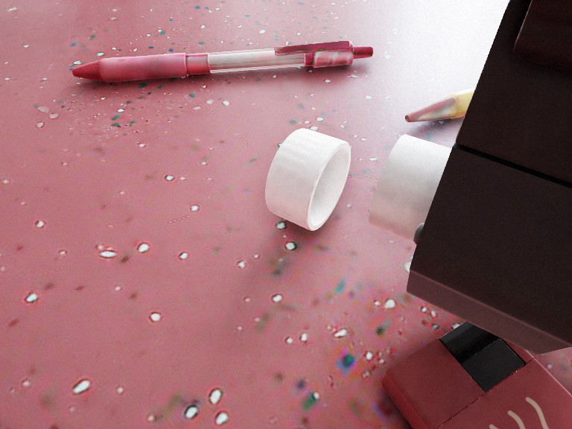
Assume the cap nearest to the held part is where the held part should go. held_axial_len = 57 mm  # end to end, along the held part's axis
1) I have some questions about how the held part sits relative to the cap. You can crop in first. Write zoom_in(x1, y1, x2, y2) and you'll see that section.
zoom_in(270, 0, 520, 250)
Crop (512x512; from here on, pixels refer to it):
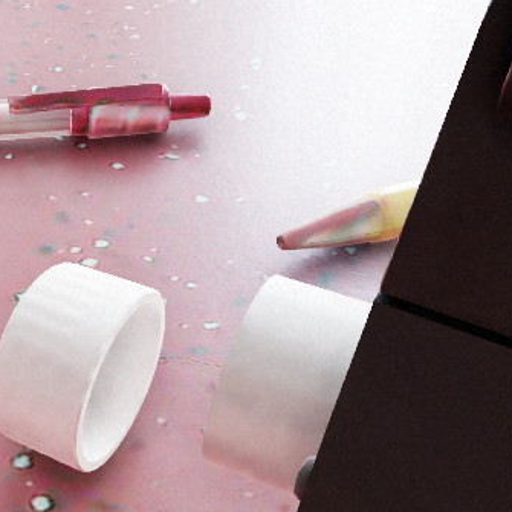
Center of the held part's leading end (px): [242, 370]
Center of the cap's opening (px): [122, 383]
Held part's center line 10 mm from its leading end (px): [316, 396]
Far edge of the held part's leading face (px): [257, 378]
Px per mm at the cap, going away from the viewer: 1.9
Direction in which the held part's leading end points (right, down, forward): [-0.86, -0.36, 0.36]
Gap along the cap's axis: 19.1 mm
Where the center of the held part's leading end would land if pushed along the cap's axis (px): [114, 322]
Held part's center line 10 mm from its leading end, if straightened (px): [315, 397]
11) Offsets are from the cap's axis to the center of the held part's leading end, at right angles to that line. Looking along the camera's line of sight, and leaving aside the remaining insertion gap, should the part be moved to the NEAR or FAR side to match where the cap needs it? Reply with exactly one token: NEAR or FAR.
FAR
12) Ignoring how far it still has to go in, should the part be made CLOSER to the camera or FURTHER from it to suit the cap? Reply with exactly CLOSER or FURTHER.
FURTHER
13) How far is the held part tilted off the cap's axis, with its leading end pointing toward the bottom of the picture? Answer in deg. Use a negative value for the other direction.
1
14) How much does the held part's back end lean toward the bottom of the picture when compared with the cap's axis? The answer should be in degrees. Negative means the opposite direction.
-1
